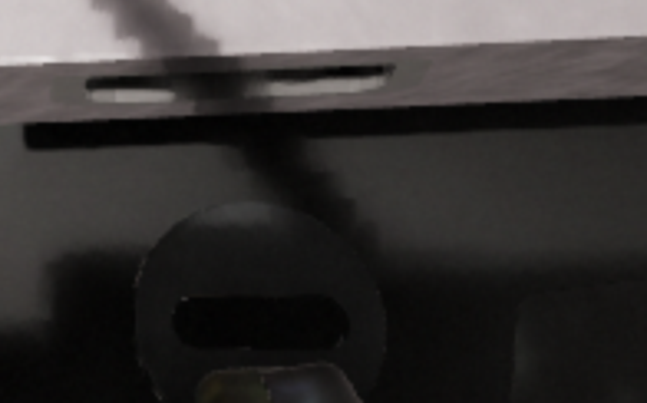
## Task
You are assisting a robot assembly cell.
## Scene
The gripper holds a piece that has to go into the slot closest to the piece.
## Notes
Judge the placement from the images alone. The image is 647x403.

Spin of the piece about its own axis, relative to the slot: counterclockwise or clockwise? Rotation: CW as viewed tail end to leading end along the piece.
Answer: Clockwise

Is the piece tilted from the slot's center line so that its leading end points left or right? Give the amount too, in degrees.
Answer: 0°

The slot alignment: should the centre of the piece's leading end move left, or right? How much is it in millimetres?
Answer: 0.1 mm left

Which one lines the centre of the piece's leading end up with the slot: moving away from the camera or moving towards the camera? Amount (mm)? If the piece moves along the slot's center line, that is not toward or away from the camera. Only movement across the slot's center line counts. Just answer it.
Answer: 2.4 mm away
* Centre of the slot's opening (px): (236, 84)
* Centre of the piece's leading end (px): (247, 200)
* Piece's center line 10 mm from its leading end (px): (256, 316)
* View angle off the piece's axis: 73°
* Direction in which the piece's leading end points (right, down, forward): [-0.01, -0.95, 0.30]
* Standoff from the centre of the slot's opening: 11.2 mm
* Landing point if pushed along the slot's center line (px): (237, 75)
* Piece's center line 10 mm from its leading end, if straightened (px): (257, 316)
